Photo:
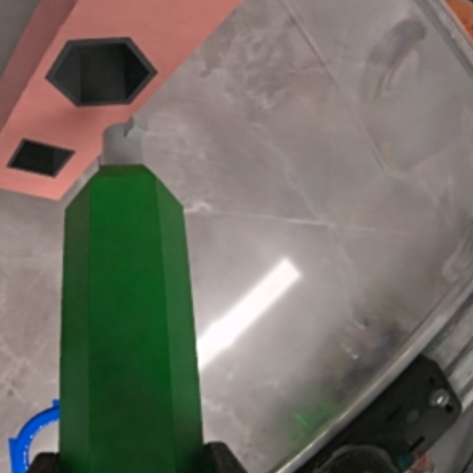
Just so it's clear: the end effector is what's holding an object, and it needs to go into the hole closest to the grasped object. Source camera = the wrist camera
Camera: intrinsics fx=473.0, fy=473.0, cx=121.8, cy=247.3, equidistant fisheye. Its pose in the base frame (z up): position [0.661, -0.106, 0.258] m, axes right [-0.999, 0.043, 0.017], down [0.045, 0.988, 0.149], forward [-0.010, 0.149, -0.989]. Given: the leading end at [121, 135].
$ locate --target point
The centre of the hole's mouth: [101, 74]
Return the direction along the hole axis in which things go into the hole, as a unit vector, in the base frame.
[0.00, -0.85, -0.52]

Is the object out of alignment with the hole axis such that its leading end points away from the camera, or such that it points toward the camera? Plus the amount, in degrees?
Away, 5.9 degrees

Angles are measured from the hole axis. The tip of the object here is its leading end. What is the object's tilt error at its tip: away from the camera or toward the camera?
The tip is off by 5.9° away from the camera.

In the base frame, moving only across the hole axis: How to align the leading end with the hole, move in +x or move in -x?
+x

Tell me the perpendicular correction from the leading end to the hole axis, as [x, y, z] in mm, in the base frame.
[5.6, -1.0, 1.7]

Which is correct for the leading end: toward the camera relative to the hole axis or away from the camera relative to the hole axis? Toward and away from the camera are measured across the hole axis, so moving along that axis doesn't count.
Away

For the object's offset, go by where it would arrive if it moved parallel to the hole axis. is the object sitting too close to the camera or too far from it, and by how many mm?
too far from the camera, 2.0 mm

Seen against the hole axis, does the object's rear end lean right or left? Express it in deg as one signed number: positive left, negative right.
1.2

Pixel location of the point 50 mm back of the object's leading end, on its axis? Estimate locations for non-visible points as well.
[126, 288]

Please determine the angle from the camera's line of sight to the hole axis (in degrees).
45.9 degrees

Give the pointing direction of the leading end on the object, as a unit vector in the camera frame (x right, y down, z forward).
[-0.02, -0.88, 0.48]

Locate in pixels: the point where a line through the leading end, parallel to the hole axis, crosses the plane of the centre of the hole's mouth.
[118, 77]
